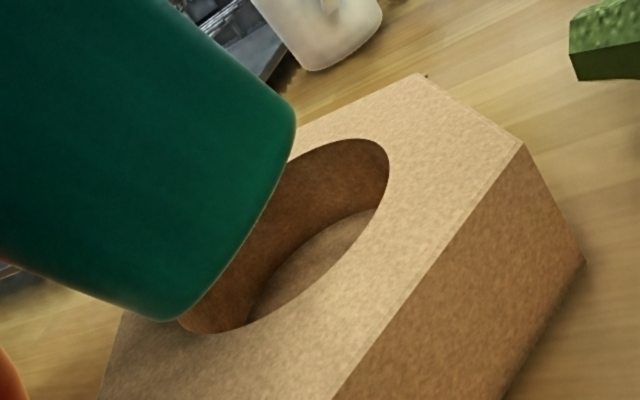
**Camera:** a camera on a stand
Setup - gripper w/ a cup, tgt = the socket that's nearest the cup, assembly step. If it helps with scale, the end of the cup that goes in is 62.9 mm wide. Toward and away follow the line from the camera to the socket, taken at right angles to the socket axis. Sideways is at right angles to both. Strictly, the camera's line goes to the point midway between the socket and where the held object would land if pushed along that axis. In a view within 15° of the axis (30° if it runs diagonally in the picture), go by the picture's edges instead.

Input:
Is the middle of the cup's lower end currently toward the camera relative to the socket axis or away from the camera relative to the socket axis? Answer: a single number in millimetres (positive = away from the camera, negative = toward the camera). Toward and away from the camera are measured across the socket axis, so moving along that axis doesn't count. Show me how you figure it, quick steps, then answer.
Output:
Bottom at (231, 214), socket at (275, 224)
Gap along the axis ≈ 10.5 mm
Pushed straight in, it lands at (257, 243)
Its miss has a component of 2.0 px toward the camera
Scale that way ≈ 1.67 px/mm
Offset = 2.0 / 1.67 = 1.2 mm
So: -1.2
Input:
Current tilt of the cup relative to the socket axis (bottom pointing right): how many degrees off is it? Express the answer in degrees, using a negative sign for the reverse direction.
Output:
+17
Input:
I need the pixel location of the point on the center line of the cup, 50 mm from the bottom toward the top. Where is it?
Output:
(28, 93)
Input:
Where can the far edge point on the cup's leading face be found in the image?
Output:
(221, 193)
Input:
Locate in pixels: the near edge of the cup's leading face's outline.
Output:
(246, 245)
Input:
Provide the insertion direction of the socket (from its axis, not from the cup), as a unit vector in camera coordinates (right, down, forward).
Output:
[0.56, 0.71, 0.43]
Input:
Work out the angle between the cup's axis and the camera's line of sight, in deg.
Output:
79 degrees
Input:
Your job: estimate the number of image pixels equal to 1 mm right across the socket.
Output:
4.0
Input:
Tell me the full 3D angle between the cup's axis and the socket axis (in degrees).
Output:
19 degrees
